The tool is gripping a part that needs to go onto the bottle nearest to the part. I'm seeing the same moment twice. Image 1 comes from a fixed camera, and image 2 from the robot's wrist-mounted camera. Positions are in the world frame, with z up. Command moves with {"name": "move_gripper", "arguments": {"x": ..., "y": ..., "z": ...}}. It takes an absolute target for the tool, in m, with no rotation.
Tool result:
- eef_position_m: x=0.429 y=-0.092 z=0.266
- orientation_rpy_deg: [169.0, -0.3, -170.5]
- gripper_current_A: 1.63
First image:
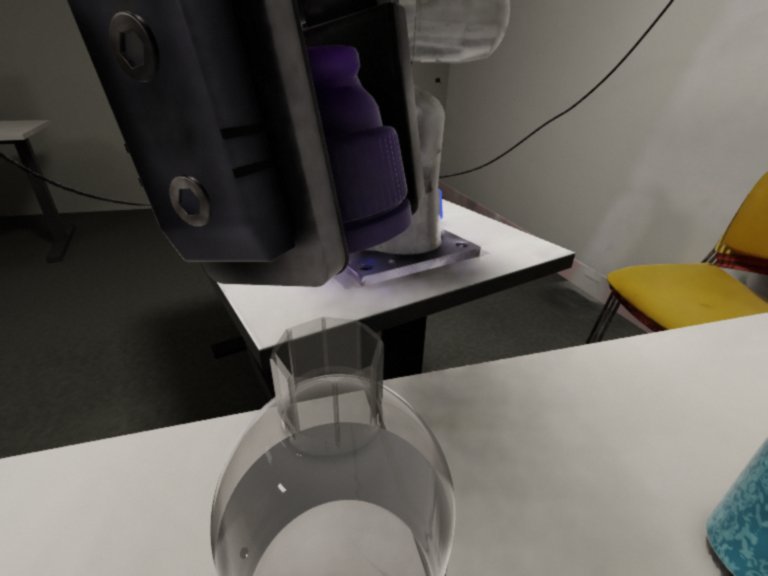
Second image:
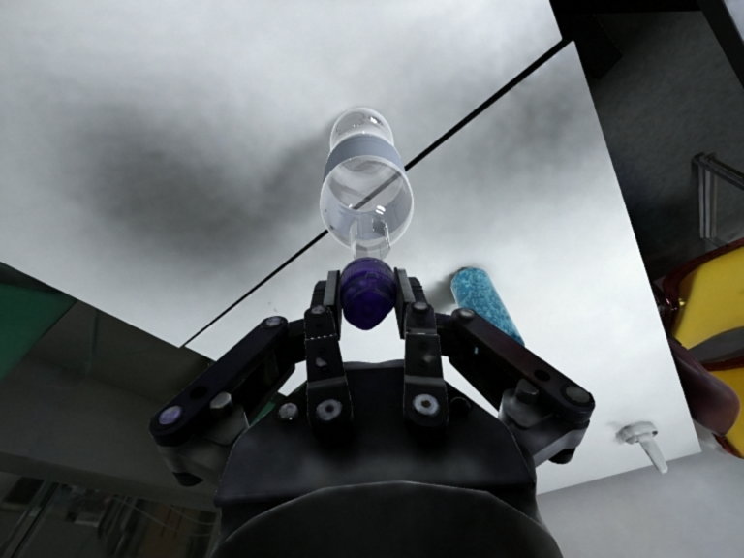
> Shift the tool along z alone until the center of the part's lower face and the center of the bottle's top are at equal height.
{"name": "move_gripper", "arguments": {"x": 0.429, "y": -0.092, "z": 0.236}}
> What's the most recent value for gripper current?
1.63 A
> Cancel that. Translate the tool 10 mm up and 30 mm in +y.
{"name": "move_gripper", "arguments": {"x": 0.429, "y": -0.062, "z": 0.276}}
